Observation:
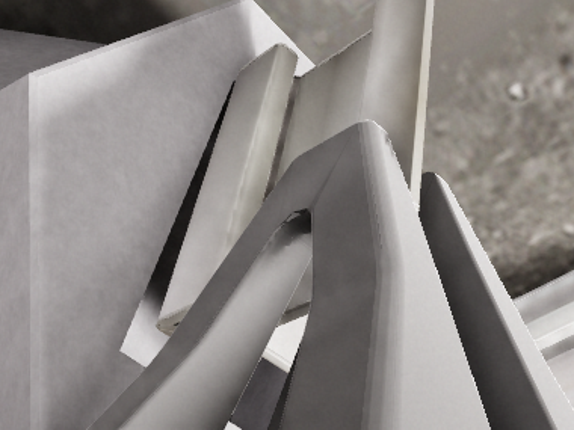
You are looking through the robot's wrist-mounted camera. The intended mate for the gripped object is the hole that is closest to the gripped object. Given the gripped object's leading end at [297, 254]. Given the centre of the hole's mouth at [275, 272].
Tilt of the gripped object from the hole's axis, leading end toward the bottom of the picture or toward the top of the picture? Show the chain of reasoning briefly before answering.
Leading end at [297, 254]
30 mm back along its center line: [427, 192]
If it were straight, that would be at [436, 220]
The difference has a component of 29.8 px toward the top of the picture
At about 6.25 px/mm, that's 29.8 / 6.25 = 4.8 mm
Its back end leans asin(4.8 / 30) = 9° that way, so its leading end points toward the bottom of the picture
Answer: down
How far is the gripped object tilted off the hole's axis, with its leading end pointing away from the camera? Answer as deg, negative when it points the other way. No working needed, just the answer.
-1
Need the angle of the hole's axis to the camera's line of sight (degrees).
48
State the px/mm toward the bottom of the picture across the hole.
5.4
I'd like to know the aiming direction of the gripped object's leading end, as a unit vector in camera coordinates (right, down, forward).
[-0.70, 0.41, 0.58]
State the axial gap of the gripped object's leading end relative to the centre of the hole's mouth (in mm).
6.4
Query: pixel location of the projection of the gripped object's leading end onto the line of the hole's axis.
[300, 266]
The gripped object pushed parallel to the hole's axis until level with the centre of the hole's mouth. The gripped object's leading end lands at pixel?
[272, 260]
